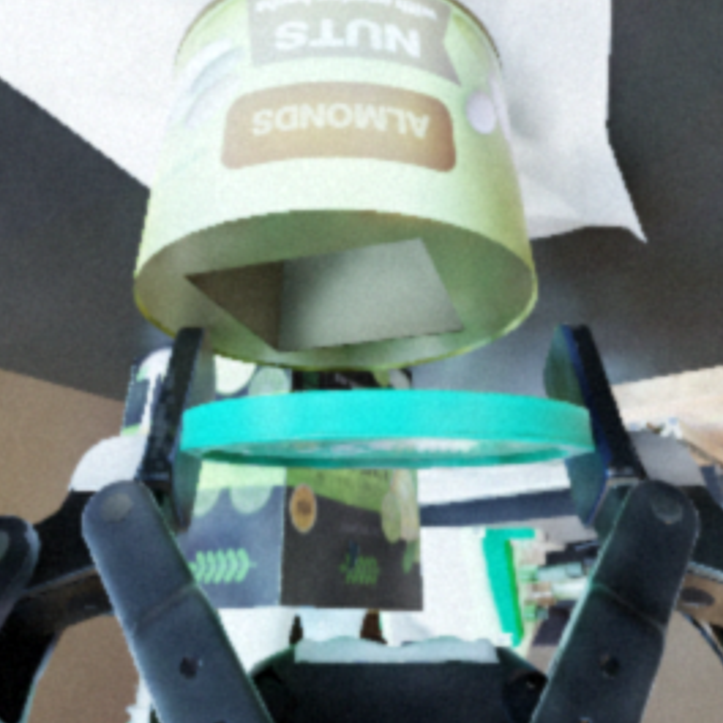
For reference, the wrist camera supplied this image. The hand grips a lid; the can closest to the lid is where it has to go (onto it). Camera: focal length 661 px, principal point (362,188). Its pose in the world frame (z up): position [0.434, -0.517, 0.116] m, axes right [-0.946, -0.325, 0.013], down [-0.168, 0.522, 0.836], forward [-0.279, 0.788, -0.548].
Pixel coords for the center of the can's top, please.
(337,305)

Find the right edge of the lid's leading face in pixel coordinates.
(581,421)

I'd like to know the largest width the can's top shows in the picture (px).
398

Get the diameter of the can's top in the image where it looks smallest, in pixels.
164

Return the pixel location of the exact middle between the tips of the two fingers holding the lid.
(380,315)

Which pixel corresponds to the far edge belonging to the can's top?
(342,368)

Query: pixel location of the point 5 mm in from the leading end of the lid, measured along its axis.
(383,445)

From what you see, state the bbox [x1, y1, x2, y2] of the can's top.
[136, 204, 534, 368]

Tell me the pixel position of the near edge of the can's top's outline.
(328,201)

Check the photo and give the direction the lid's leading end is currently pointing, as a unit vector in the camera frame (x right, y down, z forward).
[0.00, -0.90, 0.44]

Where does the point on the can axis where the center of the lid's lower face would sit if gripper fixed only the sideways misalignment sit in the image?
(336,397)

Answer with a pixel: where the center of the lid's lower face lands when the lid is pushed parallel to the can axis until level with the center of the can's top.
(381,338)

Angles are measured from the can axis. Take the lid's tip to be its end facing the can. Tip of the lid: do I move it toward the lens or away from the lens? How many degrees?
Away from the lens, 7°

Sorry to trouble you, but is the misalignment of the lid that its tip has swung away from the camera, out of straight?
No

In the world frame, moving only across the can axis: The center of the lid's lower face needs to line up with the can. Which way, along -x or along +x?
+x

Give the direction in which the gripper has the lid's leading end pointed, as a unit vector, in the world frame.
[0.03, -0.12, -0.99]

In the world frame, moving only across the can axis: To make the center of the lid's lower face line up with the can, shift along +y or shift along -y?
-y

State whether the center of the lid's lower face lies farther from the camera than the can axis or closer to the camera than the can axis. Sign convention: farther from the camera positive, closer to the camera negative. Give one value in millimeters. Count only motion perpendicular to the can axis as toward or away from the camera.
19.3

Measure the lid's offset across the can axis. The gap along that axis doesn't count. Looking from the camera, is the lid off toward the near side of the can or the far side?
Far side

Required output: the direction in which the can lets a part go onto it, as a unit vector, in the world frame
[0.00, 0.00, -1.00]

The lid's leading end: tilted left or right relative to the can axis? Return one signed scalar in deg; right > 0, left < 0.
1
